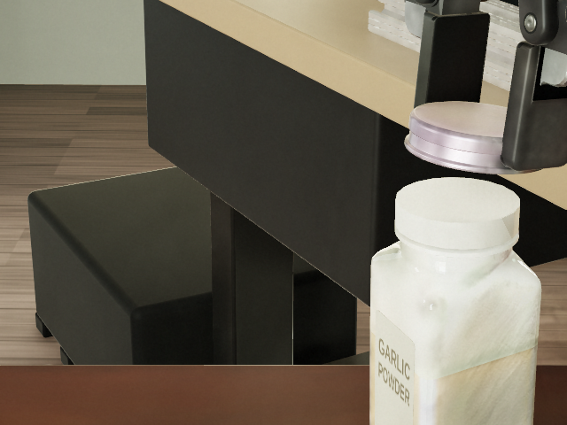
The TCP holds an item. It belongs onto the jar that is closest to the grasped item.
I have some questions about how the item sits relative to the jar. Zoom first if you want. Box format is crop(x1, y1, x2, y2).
crop(267, 10, 567, 310)
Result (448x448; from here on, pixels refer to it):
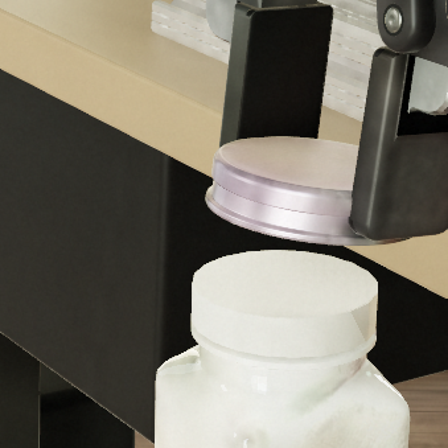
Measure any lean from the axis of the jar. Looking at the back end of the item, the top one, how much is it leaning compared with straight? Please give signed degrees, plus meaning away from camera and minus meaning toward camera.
+4°
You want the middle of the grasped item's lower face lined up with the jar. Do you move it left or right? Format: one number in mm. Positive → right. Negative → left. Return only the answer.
-5.2
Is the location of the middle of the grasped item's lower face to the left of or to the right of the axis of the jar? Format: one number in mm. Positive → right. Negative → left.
5.2
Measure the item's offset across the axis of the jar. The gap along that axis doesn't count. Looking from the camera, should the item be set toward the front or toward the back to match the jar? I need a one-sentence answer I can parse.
It should be set toward the back.
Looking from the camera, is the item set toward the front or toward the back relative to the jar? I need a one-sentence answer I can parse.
It is set toward the front.
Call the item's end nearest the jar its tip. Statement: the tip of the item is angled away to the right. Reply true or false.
false
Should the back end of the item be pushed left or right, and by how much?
Left, 4°
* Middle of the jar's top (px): [284, 282]
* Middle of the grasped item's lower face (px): [313, 213]
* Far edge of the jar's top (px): [286, 249]
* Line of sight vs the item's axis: 74°
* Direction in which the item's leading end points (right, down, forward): [-0.08, 0.94, 0.32]
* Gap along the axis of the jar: 16.6 mm
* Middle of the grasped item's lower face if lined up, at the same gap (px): [287, 207]
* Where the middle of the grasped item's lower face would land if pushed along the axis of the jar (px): [309, 289]
